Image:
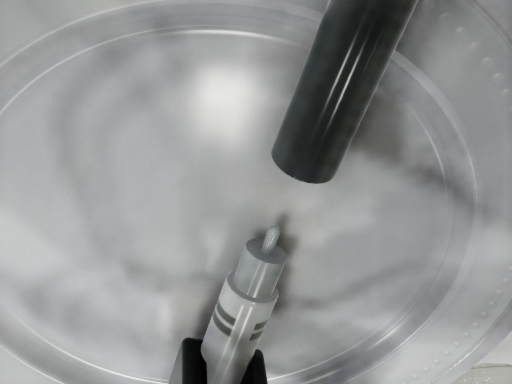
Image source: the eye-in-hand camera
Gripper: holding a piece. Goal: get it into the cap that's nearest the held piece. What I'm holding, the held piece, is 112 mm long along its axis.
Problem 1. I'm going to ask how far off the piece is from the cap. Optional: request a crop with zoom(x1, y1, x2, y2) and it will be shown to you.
zoom(130, 74, 440, 384)
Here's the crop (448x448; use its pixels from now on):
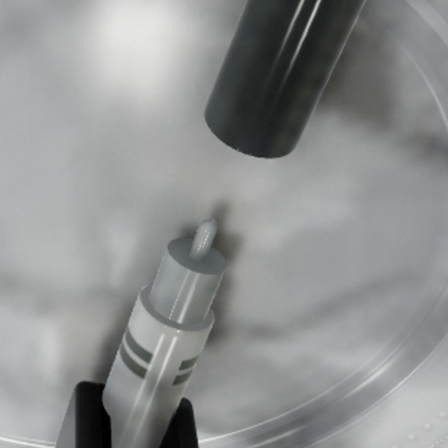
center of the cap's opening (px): (251, 125)
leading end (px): (211, 219)
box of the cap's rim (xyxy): [206, 95, 296, 157]
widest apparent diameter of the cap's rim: 95 px
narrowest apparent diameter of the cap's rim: 53 px
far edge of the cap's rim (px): (261, 101)
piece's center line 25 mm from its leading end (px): (167, 329)
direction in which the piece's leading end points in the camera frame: [0.31, -0.86, -0.41]
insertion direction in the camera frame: [0.28, -0.73, -0.62]
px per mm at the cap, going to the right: 6.6
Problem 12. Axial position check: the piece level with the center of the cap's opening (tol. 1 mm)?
no
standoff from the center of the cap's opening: 25.6 mm
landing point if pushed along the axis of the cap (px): (259, 106)
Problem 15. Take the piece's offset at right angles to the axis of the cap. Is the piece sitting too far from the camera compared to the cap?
Yes
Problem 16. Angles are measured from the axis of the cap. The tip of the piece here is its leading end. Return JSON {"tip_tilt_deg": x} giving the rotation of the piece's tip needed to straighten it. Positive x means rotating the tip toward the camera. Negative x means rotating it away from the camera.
{"tip_tilt_deg": 15}
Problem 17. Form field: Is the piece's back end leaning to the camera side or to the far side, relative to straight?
The back end leans 15° to the camera side.
